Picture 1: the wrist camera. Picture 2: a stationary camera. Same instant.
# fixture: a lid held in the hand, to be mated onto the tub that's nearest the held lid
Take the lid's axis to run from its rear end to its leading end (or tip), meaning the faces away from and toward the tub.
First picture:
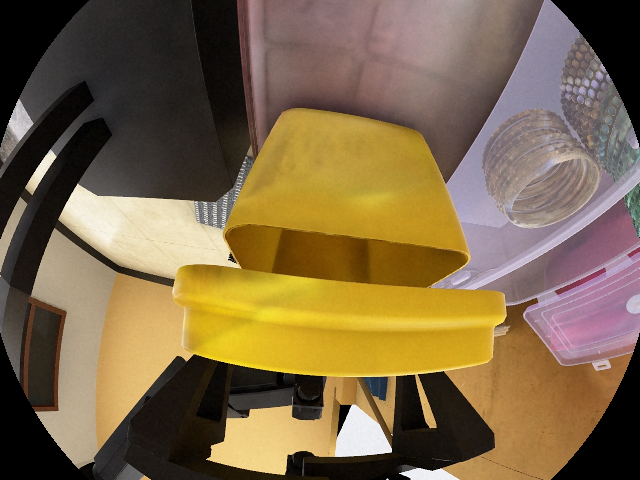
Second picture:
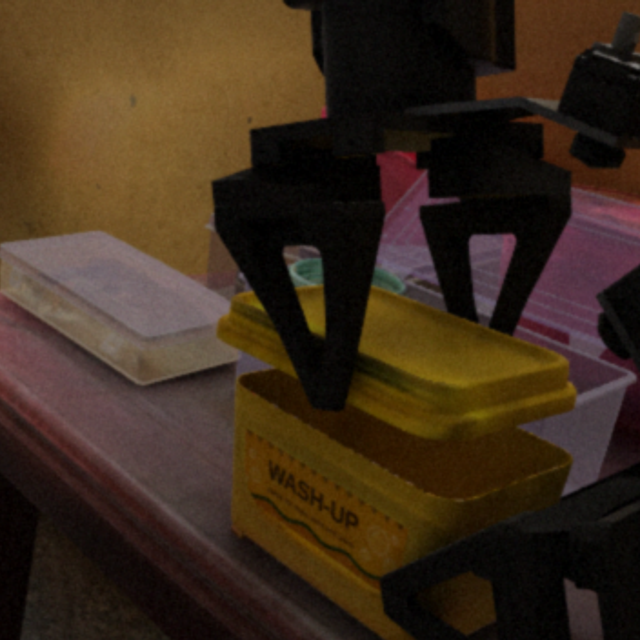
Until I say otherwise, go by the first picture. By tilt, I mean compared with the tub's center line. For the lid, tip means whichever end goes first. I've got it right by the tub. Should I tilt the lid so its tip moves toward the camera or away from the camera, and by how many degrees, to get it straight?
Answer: Tip toward the camera, 2°
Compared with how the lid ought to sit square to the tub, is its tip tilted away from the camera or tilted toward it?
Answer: Away from the camera
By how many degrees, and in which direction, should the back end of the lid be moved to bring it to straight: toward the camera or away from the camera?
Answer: 2°, away from the camera
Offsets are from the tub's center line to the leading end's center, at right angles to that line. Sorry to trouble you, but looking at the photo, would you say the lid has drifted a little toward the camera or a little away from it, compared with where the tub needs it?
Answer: toward
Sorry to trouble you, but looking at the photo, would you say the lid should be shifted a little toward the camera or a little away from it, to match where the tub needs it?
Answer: away
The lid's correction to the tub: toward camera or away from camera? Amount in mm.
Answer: Away from camera, 8.3 mm.
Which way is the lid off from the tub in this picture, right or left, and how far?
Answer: Left, 1.1 mm
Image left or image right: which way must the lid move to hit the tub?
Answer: Image right
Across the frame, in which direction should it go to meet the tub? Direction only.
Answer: right
